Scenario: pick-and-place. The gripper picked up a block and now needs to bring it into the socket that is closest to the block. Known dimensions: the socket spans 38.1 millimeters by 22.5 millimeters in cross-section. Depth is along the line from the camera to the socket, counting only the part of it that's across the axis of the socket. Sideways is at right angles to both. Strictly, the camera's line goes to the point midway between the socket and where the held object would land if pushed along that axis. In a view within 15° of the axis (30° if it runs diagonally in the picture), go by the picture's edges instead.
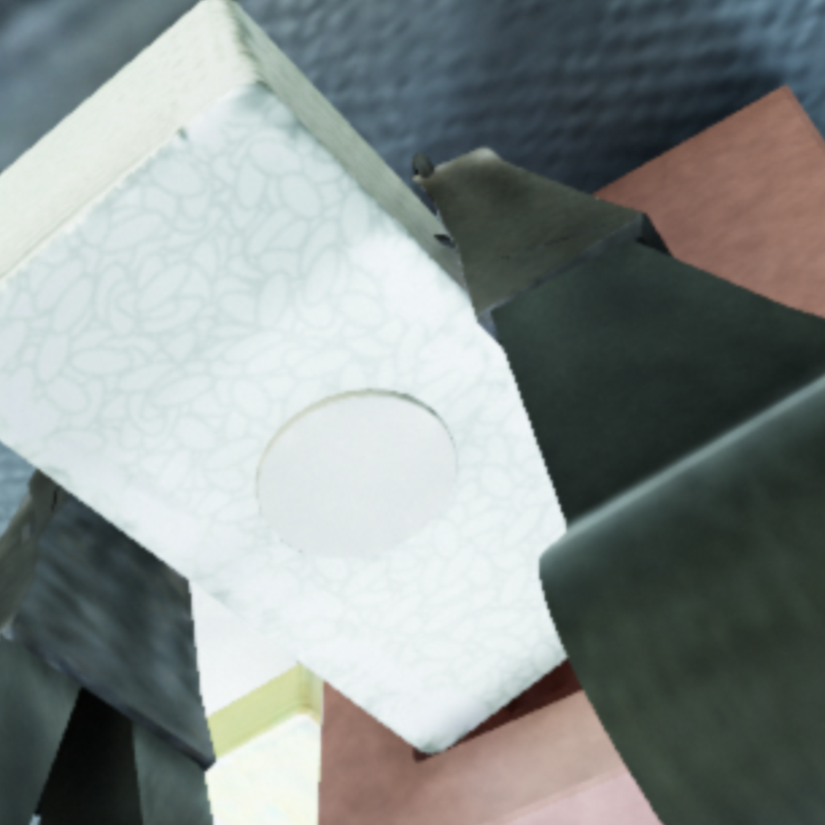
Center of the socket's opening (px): (559, 607)
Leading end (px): (535, 586)
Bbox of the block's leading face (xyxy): [386, 425, 712, 762]
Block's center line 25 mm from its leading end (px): (394, 462)
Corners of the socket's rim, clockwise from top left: (408, 599), (696, 459), (748, 617), (413, 764)
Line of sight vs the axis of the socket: 48.0 deg
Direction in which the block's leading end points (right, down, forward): [0.63, 0.63, 0.46]
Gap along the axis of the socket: 2.4 mm
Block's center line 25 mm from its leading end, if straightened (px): (406, 434)
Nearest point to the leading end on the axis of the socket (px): (547, 593)
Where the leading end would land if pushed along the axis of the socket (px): (547, 599)
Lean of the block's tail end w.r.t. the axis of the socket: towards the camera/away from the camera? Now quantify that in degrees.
4.7 deg towards
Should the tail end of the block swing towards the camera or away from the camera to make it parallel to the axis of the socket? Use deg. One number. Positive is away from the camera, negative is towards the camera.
4.7
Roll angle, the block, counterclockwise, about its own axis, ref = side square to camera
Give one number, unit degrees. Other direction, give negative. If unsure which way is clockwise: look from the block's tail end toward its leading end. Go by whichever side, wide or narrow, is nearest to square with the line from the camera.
-18.4
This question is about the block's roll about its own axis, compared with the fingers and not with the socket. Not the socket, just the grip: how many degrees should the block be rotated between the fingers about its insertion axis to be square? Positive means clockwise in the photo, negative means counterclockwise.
7.3°
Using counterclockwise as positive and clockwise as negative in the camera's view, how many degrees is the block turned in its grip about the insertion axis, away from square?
+7.3°
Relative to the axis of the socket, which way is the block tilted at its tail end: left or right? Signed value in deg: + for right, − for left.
-6.1
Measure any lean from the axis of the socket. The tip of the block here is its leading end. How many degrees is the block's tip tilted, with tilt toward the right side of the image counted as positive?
6.1°
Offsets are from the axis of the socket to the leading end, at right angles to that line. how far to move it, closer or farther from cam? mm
closer, 2.1 mm
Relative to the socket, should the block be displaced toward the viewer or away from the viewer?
Toward the viewer
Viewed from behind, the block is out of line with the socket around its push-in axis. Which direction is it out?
Counterclockwise
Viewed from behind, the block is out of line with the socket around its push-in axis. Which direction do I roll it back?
Clockwise
